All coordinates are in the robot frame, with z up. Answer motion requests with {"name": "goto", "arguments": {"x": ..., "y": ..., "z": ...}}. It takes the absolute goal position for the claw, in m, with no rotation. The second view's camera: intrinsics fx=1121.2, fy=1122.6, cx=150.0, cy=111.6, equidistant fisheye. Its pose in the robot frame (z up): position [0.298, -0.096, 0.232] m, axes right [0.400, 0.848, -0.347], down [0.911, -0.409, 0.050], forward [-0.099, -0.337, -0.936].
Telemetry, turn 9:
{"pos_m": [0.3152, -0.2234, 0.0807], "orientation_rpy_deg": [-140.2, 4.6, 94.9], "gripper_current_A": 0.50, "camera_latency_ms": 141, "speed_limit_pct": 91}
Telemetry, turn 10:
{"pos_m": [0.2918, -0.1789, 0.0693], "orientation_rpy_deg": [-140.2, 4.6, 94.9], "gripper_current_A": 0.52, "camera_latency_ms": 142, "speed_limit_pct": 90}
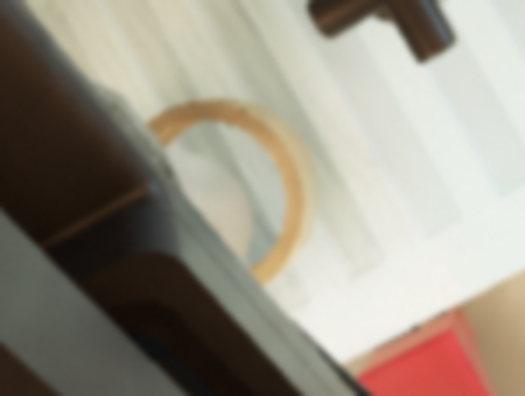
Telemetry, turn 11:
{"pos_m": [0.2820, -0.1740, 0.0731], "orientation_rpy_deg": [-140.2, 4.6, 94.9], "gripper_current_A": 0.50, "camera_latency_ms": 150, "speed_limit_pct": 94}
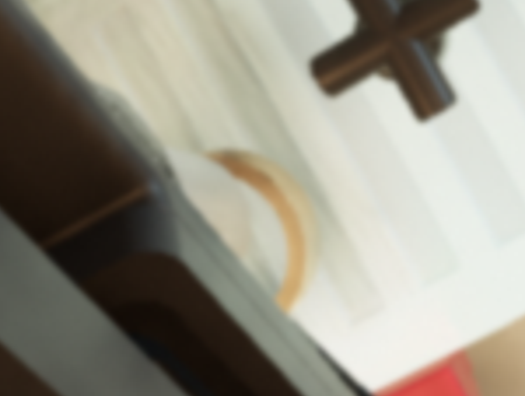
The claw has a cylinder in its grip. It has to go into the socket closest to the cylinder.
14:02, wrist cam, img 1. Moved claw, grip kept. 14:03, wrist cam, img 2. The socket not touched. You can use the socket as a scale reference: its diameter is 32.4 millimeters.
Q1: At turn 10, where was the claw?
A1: [0.2918, -0.1789, 0.0693]

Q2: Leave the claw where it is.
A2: {"name": "goto", "arguments": {"x": 0.2820, "y": -0.1740, "z": 0.0731}}

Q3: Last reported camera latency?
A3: 150 ms
